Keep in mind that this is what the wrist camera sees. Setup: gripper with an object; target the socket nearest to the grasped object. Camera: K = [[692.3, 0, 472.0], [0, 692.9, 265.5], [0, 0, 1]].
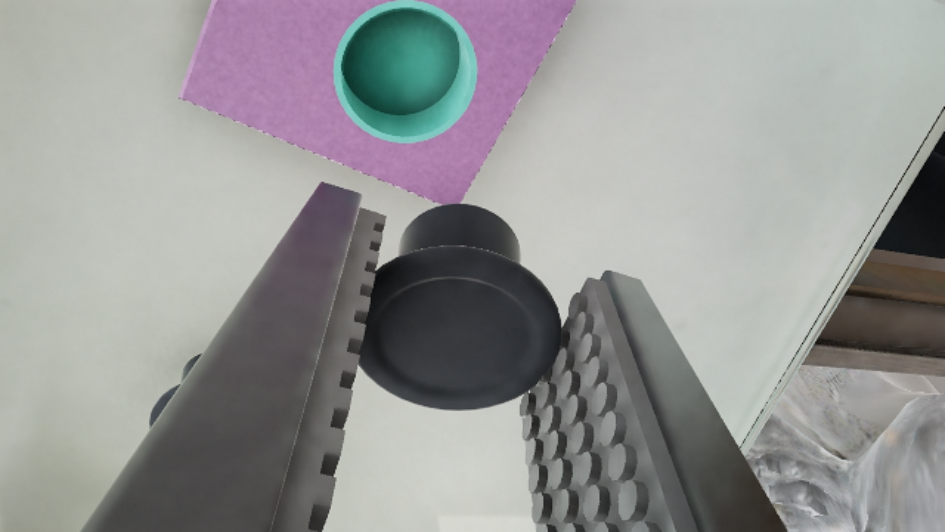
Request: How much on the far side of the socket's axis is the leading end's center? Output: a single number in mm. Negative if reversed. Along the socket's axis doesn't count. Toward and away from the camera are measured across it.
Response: 14.8

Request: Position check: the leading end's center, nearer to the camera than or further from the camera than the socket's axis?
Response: Further

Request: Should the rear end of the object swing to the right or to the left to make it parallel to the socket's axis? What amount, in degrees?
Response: Right, 13°

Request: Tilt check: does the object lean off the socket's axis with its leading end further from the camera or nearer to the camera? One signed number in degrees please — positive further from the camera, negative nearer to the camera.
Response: -2

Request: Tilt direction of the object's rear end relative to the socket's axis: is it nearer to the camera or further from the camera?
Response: Further

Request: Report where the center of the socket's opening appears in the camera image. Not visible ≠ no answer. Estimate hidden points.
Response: [406, 75]

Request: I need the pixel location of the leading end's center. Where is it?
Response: [459, 253]

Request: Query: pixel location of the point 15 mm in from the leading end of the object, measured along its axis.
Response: [454, 330]

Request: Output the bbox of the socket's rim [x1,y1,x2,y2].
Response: [340, 8, 470, 136]

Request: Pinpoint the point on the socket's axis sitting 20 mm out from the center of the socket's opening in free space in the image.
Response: [421, 120]

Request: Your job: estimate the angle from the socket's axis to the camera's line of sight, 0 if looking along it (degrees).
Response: 18°

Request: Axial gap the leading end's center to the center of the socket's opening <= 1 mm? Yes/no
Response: No

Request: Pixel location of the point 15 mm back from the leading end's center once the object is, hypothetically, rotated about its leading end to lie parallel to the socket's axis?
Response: [480, 320]

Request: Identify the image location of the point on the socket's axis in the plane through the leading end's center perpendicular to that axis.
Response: [432, 154]

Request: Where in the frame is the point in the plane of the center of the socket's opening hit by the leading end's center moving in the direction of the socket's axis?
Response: [429, 158]

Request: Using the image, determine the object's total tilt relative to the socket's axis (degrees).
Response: 13°
